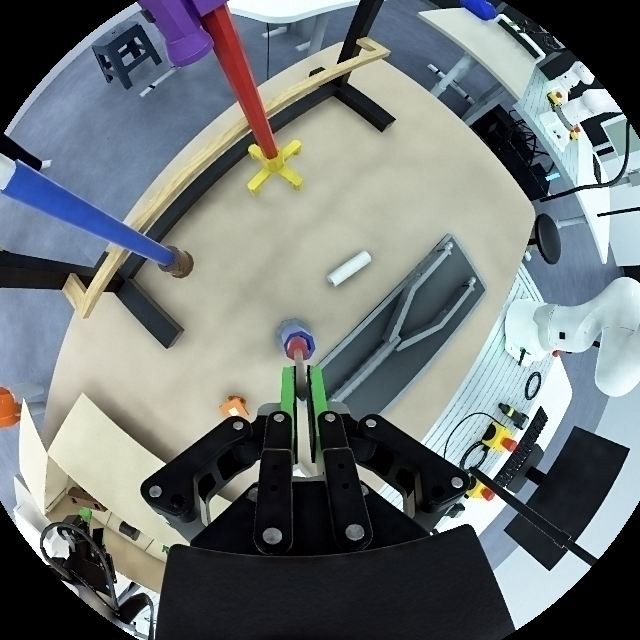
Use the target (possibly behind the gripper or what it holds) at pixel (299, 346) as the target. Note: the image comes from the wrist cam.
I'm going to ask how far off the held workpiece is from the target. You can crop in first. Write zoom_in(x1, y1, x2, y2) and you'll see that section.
zoom_in(230, 280, 330, 380)
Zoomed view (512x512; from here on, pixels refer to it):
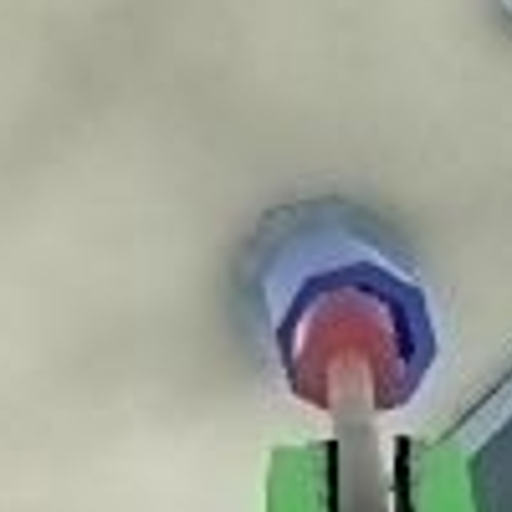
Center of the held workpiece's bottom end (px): [346, 334]
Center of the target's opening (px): [357, 342]
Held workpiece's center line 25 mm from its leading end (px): [349, 375]
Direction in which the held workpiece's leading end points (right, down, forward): [-0.11, -0.18, 0.98]
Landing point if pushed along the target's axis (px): [343, 329]
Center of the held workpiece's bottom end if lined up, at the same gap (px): [360, 347]

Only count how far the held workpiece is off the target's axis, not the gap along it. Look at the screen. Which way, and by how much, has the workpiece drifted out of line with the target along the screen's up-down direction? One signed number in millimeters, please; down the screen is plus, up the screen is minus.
-2 mm

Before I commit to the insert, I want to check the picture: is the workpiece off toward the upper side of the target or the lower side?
It's off toward the upper side in the picture.

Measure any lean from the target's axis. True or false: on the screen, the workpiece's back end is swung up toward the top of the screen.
False

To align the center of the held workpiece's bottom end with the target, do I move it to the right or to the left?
Right

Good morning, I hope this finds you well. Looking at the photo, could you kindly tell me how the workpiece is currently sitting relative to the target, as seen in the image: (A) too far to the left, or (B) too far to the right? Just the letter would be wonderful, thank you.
A

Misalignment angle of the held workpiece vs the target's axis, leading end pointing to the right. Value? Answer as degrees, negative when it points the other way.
4

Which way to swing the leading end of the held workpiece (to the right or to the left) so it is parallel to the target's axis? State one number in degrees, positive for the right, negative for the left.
-4
